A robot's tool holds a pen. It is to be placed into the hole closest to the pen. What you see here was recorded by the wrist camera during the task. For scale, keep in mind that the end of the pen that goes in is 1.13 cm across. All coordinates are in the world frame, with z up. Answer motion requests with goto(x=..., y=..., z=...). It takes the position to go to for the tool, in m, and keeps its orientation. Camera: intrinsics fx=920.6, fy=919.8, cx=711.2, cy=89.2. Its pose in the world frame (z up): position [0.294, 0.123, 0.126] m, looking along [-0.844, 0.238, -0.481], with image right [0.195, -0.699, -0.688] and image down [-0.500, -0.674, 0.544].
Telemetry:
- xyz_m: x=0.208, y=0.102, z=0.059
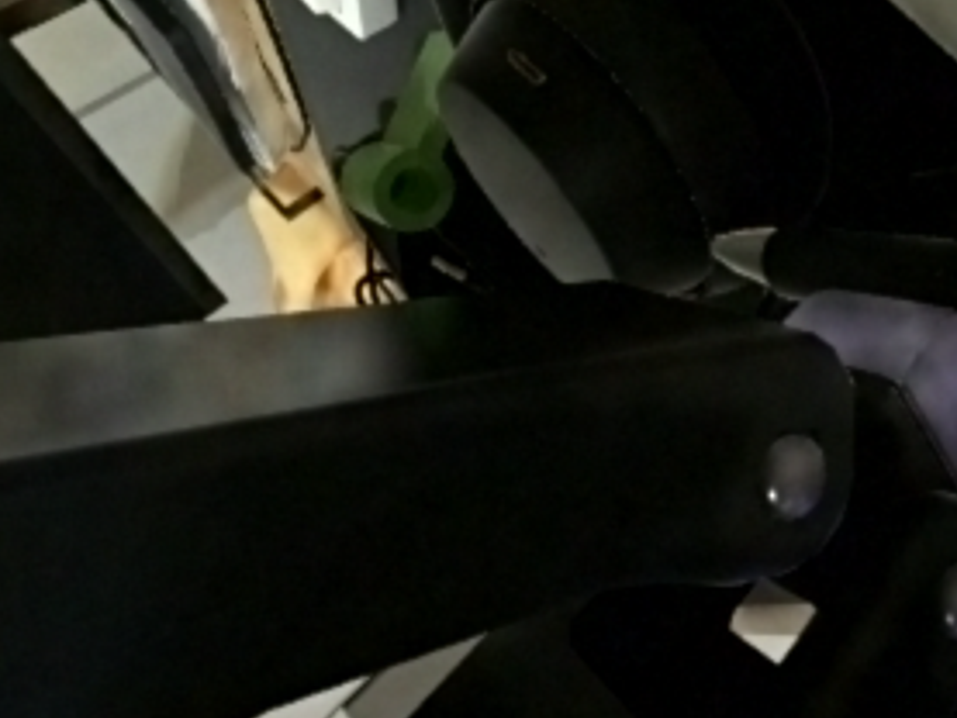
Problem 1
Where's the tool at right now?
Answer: x=0.208, y=0.102, z=0.059

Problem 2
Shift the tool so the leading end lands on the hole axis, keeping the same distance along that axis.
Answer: goto(x=0.205, y=0.098, z=0.064)
